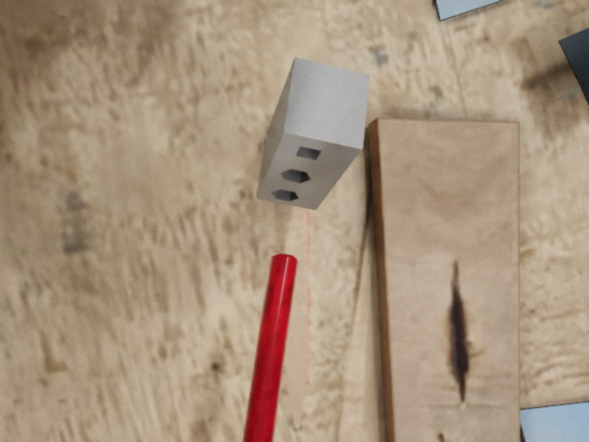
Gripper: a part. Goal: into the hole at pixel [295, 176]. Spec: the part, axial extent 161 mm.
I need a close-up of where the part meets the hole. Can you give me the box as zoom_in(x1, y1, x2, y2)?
zoom_in(90, 90, 420, 420)
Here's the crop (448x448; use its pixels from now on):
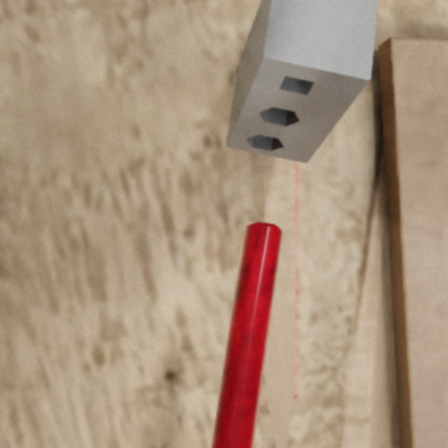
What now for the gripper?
Tilt the part's back end 6° toward the camera, pivoting on its leading end. Shift the part 0.9 cm away from the camera. Then slide it straight in.
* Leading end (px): (264, 224)
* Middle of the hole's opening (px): (279, 117)
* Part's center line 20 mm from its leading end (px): (252, 305)
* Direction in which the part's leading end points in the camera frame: [0.14, -0.96, 0.24]
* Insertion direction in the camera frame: [0.12, -0.93, 0.34]
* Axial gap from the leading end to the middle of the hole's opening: 3.4 cm
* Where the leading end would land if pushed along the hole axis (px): (281, 102)
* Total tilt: 6°
